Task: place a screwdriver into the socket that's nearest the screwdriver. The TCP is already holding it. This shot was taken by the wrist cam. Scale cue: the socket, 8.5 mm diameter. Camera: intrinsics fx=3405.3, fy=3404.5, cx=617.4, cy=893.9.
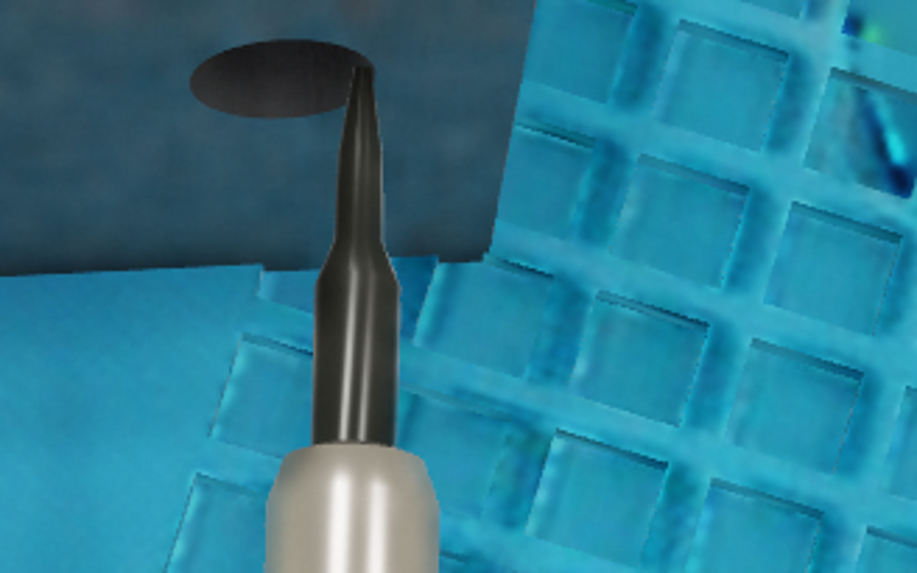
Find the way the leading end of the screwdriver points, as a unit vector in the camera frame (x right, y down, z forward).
[0.01, -0.99, 0.14]

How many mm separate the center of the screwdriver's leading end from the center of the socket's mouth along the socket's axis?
1 mm

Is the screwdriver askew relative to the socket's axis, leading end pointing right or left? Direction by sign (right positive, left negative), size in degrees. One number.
6

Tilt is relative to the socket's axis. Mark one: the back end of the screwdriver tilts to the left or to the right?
left

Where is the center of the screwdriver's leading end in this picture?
(362, 69)

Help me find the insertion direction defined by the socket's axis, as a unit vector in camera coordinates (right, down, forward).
[-0.09, -0.98, 0.18]

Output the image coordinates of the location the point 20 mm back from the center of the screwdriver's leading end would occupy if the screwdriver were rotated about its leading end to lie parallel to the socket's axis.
(398, 499)

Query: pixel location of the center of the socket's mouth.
(282, 80)

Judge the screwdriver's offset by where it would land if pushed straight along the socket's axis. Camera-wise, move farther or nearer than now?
Farther

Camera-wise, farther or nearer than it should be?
Nearer

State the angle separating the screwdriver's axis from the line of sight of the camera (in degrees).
69°

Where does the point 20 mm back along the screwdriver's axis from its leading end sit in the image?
(353, 507)

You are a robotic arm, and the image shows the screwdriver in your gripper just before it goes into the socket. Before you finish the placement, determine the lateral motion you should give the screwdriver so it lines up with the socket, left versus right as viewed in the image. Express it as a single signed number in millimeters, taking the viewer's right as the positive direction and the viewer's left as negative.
-4 mm

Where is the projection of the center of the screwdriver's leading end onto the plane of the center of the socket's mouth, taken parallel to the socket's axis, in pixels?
(360, 45)

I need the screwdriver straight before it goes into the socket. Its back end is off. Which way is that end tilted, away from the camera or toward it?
Away from the camera.
